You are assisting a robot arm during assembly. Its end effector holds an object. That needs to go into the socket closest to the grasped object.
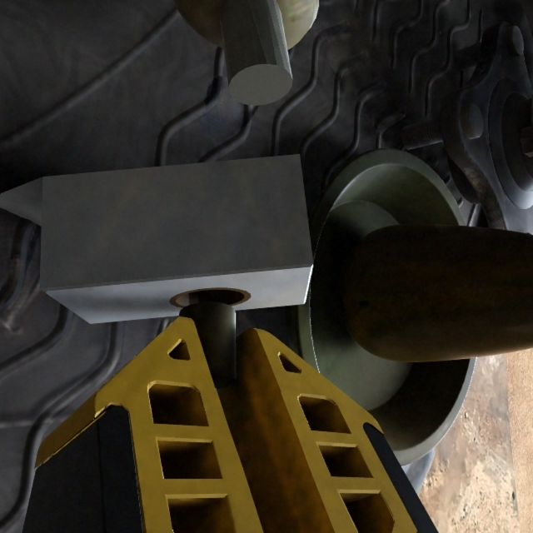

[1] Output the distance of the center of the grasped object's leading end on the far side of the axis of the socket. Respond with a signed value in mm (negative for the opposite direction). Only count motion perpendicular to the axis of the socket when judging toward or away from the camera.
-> 5.1
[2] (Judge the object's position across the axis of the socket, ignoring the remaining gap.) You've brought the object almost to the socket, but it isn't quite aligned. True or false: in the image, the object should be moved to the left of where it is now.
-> False
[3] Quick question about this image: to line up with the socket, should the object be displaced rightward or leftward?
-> It should be displaced rightward.
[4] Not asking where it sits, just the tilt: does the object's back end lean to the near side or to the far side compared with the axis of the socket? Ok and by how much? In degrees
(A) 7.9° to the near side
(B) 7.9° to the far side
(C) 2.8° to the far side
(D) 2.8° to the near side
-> A
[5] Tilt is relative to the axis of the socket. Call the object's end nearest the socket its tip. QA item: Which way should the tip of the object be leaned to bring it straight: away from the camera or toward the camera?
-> The tip should be leaned 7.9° toward the camera.
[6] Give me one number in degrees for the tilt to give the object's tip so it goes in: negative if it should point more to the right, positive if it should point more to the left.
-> +1.6°
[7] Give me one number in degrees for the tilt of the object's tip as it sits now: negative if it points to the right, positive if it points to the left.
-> -1.6°
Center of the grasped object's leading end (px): [207, 311]
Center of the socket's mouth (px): [210, 299]
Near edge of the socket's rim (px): [210, 289]
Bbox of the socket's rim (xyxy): [176, 289, 244, 307]
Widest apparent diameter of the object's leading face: 56 px
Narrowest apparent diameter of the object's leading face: 21 px
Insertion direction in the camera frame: [-0.09, -0.95, 0.31]
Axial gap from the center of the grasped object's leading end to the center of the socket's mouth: 1.8 mm
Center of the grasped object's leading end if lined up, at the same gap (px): [210, 306]
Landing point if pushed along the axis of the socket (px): [206, 304]
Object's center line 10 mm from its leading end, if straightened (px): [209, 352]
